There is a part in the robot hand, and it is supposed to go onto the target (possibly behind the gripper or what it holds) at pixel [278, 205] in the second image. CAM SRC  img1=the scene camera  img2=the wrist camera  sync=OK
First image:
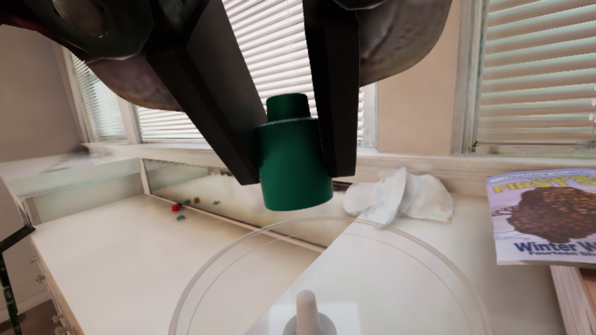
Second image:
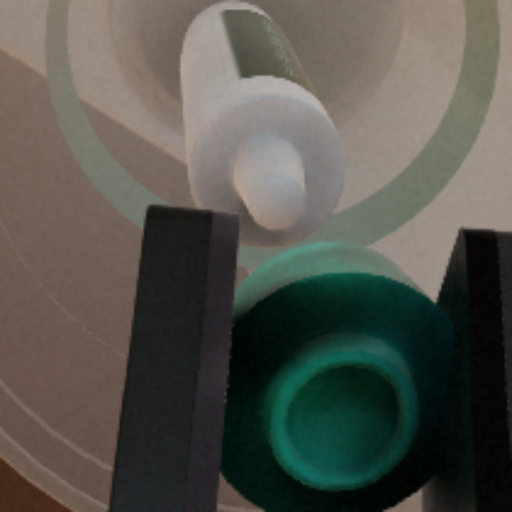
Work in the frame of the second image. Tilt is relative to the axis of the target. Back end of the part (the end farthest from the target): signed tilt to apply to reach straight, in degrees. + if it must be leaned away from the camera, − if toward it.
7.2°

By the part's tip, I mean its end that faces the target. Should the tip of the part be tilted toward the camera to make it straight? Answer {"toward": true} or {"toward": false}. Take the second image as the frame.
{"toward": true}

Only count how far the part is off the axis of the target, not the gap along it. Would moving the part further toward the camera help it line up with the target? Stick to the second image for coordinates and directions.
Yes
